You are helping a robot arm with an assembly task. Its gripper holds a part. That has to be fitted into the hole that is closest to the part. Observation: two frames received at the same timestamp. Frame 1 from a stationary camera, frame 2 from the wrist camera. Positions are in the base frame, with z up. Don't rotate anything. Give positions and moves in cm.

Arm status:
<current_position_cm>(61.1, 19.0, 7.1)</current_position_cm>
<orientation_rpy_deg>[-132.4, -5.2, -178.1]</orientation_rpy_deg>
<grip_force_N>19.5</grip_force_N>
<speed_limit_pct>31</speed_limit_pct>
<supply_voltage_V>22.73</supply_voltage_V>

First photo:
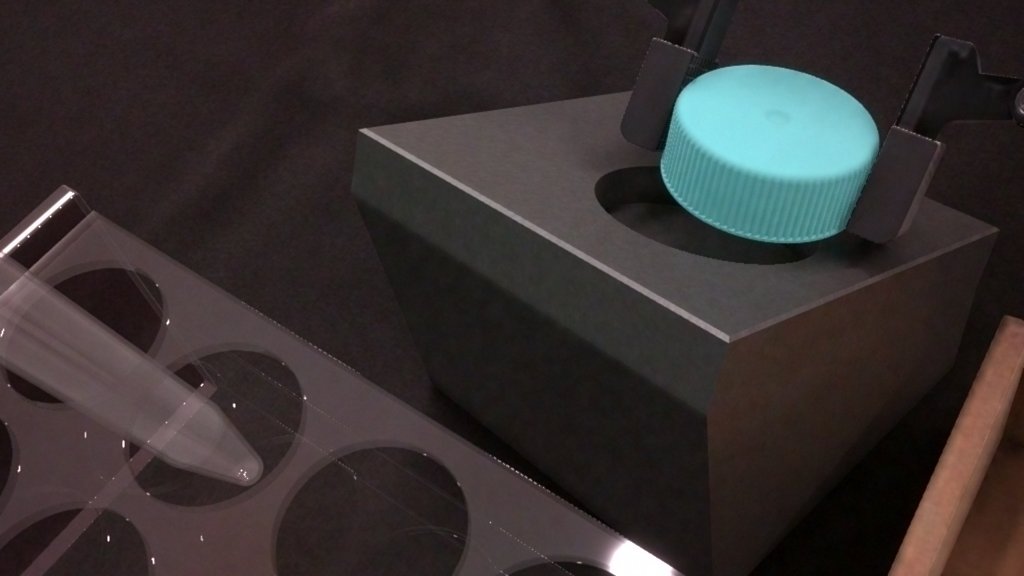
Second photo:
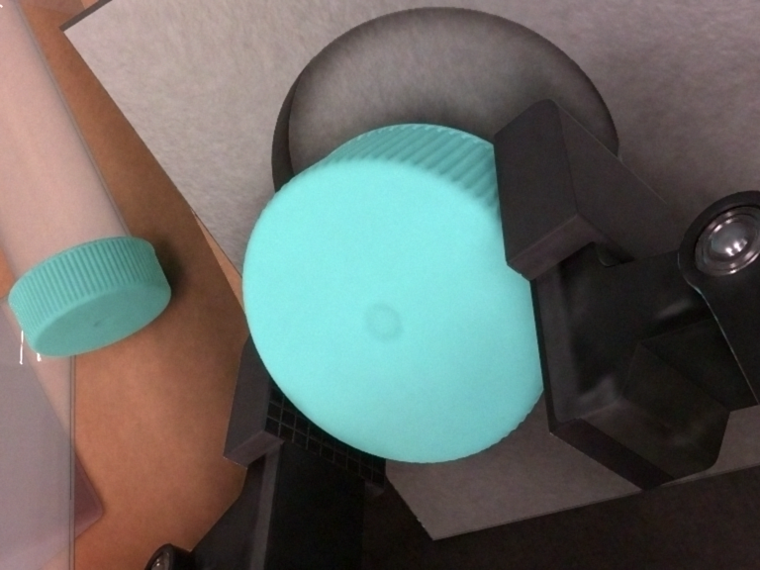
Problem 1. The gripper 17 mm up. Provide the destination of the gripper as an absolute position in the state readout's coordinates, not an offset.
(61.1, 19.0, 8.8)
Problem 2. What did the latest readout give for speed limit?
31%
